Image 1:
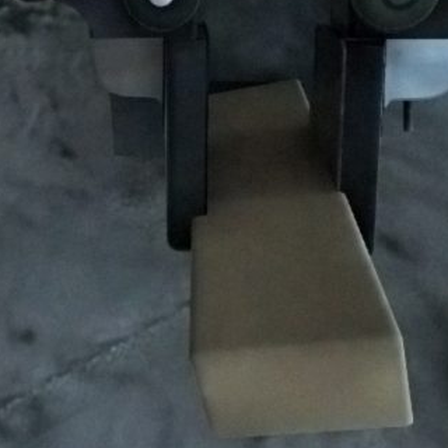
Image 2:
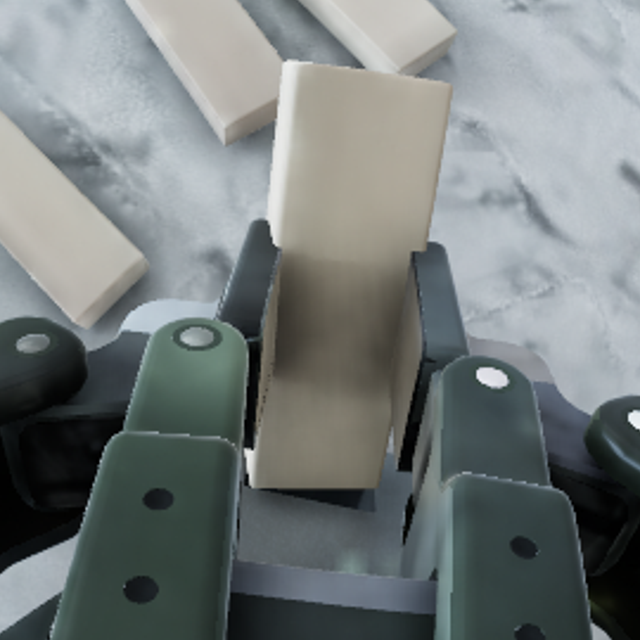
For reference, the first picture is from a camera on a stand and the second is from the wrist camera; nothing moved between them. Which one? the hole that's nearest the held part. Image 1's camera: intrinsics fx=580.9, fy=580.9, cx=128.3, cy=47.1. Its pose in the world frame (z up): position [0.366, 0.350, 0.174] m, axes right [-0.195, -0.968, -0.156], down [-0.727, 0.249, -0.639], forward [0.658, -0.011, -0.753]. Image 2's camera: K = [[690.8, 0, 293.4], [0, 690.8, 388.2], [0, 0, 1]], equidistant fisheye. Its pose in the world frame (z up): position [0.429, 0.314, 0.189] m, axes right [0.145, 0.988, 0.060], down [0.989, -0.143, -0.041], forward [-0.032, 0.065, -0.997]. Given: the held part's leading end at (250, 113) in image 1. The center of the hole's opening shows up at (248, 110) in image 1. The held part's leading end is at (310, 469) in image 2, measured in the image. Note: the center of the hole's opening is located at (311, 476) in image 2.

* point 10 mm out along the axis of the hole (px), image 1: (246, 129)
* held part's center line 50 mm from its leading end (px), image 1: (275, 253)
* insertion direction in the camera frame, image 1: [0.22, -0.33, 0.92]
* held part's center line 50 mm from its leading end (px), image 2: (346, 219)
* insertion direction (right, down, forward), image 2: [-0.22, 0.86, 0.47]
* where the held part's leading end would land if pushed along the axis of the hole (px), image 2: (308, 476)
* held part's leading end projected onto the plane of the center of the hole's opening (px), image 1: (250, 110)
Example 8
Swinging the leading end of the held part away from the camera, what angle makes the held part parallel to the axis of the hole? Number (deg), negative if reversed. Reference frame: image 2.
0.3
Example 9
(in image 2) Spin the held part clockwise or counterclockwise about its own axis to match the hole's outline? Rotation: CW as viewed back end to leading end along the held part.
clockwise
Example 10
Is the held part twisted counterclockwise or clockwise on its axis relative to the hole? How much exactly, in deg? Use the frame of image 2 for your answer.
counterclockwise, 10.6 degrees
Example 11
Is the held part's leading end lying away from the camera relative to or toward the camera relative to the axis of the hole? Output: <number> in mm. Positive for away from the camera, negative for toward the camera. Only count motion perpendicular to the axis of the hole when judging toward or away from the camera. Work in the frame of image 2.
0
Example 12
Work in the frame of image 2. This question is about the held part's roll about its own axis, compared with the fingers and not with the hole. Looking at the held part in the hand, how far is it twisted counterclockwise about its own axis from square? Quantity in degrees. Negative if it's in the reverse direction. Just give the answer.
11.9
